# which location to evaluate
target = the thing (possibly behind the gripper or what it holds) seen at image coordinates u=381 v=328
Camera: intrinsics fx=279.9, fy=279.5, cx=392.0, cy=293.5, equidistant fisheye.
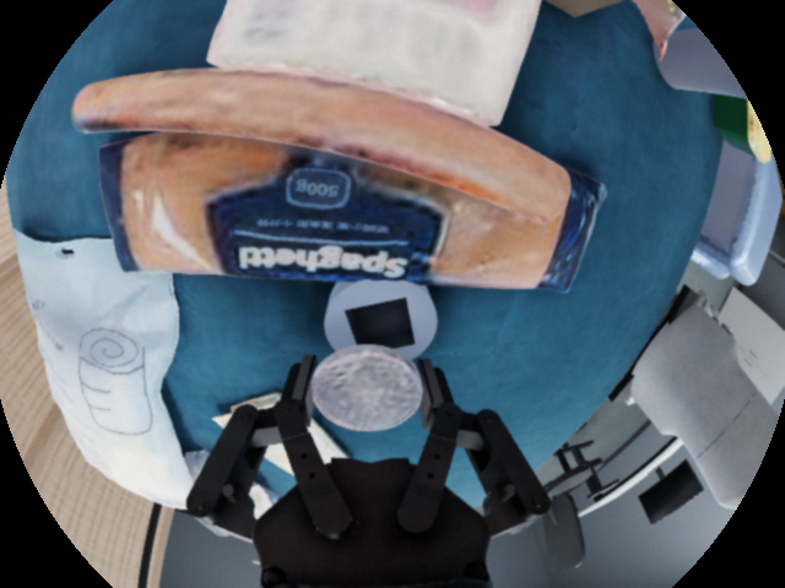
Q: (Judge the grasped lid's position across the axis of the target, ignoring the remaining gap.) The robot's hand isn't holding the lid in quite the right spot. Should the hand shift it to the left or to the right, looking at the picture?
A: It should shift it to the right.

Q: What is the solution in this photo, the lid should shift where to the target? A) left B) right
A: B

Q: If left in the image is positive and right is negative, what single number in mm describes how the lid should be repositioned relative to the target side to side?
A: -9.7 mm

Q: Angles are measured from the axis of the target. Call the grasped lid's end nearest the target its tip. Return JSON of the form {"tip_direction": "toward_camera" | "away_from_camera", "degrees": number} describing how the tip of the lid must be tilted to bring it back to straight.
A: {"tip_direction": "toward_camera", "degrees": 8}

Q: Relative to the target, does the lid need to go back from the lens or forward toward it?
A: Forward toward the lens, 32.7 mm.

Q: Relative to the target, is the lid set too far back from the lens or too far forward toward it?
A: Too far back from the lens, 32.7 mm.
